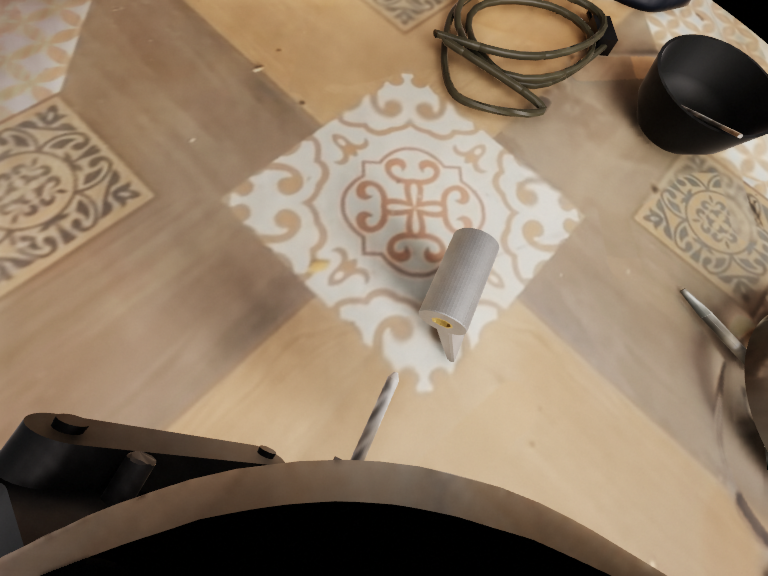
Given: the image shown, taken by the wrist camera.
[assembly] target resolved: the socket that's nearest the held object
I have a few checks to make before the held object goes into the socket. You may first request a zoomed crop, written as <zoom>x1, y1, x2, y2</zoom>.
<zoom>310, 250, 510, 450</zoom>
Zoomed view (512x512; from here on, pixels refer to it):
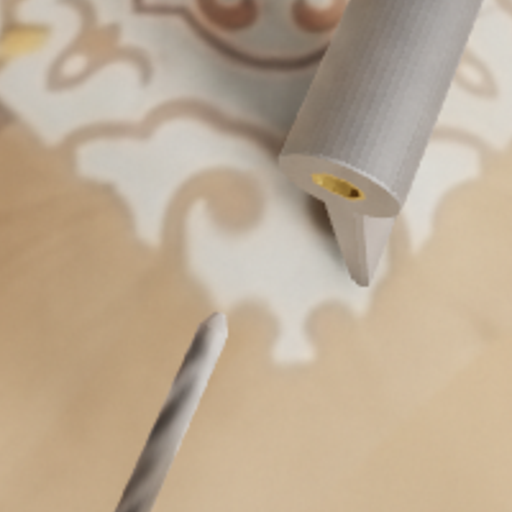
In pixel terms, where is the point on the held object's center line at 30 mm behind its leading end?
(144, 486)
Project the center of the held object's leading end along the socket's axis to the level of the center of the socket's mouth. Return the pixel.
(285, 167)
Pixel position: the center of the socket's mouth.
(338, 187)
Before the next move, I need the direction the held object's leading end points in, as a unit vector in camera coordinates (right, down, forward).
[0.42, -0.86, 0.28]
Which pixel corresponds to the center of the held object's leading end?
(220, 313)
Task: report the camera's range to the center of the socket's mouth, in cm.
16.2 cm
